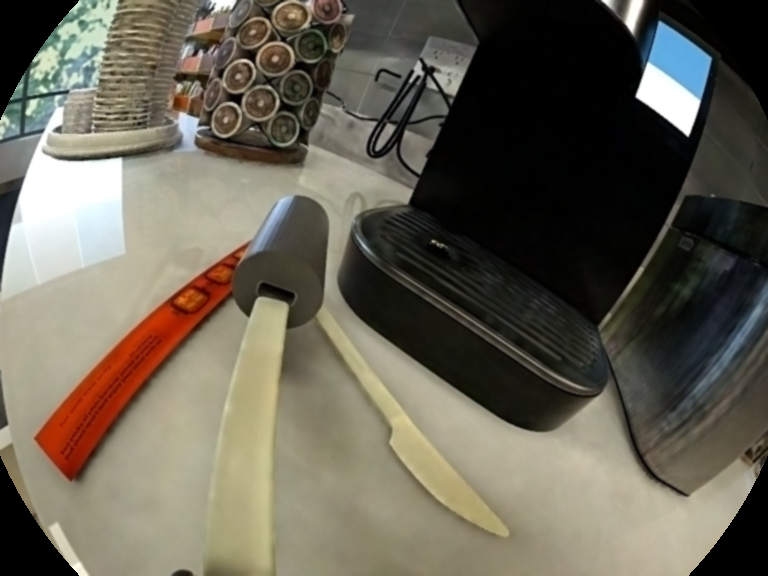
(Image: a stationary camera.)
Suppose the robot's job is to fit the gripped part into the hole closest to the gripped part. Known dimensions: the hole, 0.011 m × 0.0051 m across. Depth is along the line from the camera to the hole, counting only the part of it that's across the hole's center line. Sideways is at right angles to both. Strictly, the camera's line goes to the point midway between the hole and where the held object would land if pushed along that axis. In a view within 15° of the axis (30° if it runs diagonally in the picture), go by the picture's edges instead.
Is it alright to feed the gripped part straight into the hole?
No. Tilt the gripped part's rear end 5 deg away from the camera, pivoting on its leading end. Roll it 7 deg clockwise, as seen from its rear end. Then slide it straight in.
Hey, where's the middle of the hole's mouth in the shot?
(276, 294)
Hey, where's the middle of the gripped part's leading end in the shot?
(273, 302)
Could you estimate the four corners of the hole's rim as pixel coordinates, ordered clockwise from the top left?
(260, 280), (296, 293), (291, 306), (256, 294)
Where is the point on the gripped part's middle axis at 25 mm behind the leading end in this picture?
(258, 368)
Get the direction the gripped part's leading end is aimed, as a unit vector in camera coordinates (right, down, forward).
[-0.18, -0.50, 0.85]
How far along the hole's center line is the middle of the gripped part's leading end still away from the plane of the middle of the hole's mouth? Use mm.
4 mm
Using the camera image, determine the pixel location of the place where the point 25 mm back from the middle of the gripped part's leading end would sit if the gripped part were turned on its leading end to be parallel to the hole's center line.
(255, 374)
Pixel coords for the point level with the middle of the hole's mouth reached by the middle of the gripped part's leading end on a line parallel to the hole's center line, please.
(275, 293)
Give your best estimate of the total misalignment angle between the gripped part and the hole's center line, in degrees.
5
